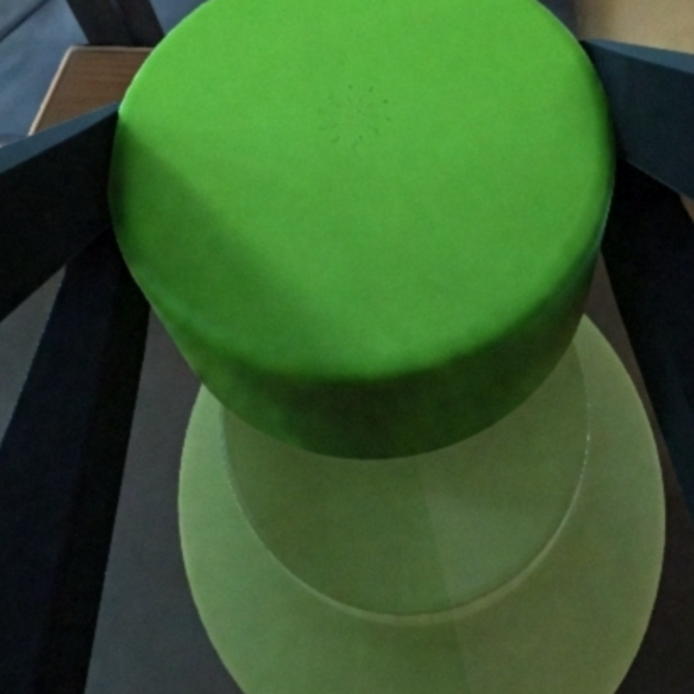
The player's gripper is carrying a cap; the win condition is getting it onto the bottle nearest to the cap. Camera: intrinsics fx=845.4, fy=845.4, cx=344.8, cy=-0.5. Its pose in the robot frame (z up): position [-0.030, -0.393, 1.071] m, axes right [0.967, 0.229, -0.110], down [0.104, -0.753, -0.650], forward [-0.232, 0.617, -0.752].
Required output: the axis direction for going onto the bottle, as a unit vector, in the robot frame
[0.00, 0.00, -1.00]
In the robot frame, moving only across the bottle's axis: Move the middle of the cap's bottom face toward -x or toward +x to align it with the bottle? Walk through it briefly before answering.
Move to the right ≈ -0.6 mm, along [0.92, 0.39, 0.00]
Move further from the camera ≈ -14.2 mm, along [-0.39, 0.92, 0.00]
x: -0.6 × 0.92 + -14.2 × -0.39 = 5.0 mm
=> +x
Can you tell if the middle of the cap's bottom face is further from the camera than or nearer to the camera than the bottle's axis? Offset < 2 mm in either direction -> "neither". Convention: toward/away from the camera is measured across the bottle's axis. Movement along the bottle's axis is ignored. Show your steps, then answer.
Bottom at (372, 229), bottle at (398, 387)
Gap along the axis ≈ 10.4 mm
Pushed straight on, it lands at (379, 267)
Its miss has a component of 121.5 px further from the camera
Scale that way ≈ 8.58 px/mm
Offset = 121.5 / 8.58 = 14.2 mm
=> further
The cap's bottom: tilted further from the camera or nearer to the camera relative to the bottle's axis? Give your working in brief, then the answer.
If it were straight, the cap would be seen about 26° from end-on
It's seen about 29° from end-on
Its tail end leans 29 - 26 = 3° further from the camera, so its bottom points nearer to the camera
=> nearer
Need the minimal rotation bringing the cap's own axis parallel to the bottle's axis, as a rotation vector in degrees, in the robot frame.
[3, 0, 0]
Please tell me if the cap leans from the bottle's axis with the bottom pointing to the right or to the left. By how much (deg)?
left, 1 degree
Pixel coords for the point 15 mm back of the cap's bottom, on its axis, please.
(360, 156)
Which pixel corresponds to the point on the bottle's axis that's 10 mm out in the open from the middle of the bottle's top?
(392, 357)
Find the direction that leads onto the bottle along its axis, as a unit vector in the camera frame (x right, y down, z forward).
[0.11, 0.65, 0.75]
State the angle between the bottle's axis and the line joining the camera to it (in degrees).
16 degrees
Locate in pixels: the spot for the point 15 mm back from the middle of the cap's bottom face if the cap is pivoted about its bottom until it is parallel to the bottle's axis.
(359, 162)
